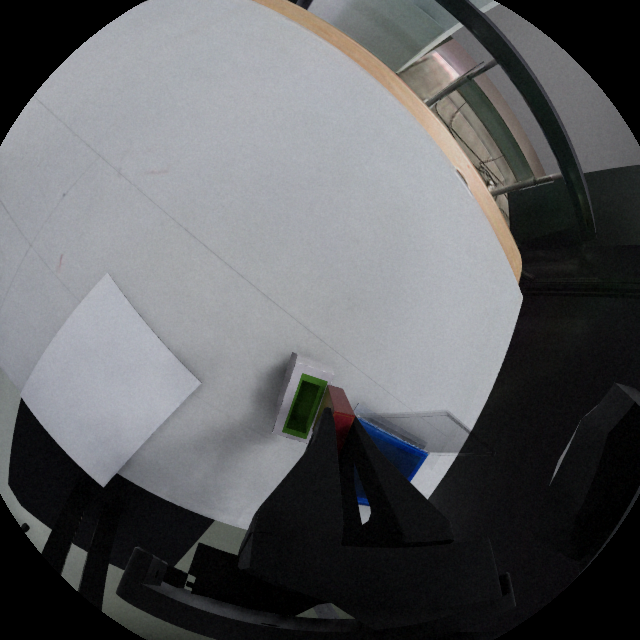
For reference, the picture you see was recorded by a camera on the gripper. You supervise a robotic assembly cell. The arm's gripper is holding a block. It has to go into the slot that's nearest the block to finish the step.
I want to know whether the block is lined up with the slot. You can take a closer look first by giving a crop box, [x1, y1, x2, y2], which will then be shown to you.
[260, 320, 410, 470]
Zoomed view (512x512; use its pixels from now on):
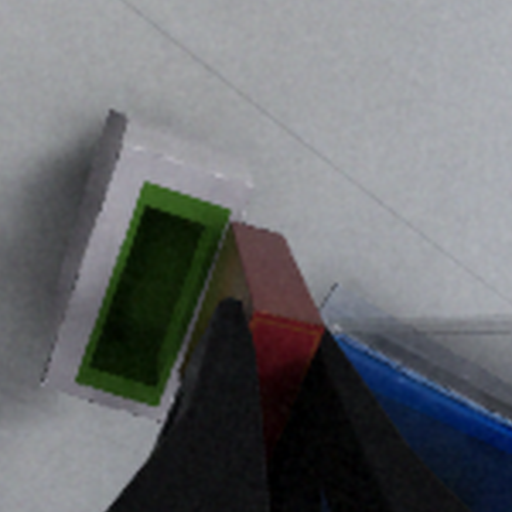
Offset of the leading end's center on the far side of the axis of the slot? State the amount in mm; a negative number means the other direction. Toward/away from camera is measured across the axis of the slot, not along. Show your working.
Leading end at x=229, y=302, slot at x=150, y=300
Gap along the axis ≈ 4.7 mm
Pushed straight in, it lands at x=228, y=294
Its miss has a component of 2.0 px nearer to the camera
Scale that way ≈ 4.83 px/mm
Offset = 2.0 / 4.83 = 0.4 mm
=> -0.4
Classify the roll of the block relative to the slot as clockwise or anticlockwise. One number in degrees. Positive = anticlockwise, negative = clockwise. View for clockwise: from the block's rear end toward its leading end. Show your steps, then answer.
Across its leading end, its midline runs from x=203, y=296 to x=256, y=309
Matched to the slot, that would run from x=203, y=295 to x=255, y=310
So it's rolled about 2° anticlockwise
=> 2
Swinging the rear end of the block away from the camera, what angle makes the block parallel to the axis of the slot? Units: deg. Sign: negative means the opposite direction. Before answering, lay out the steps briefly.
If it were straight, the block would be seen about 22° from end-on
It's seen about 23° from end-on
Its rear end leans 23 - 22 = 1° further from the camera, so its leading end points nearer to the camera
=> -1
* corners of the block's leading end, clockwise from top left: x=229, y=217, x=283, y=232, x=230, y=381, x=178, y=369
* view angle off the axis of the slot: 21°
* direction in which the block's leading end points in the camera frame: [-0.05, -0.04, 1.00]
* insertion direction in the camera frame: [-0.04, -0.02, 1.00]
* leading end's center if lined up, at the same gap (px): x=150, y=309
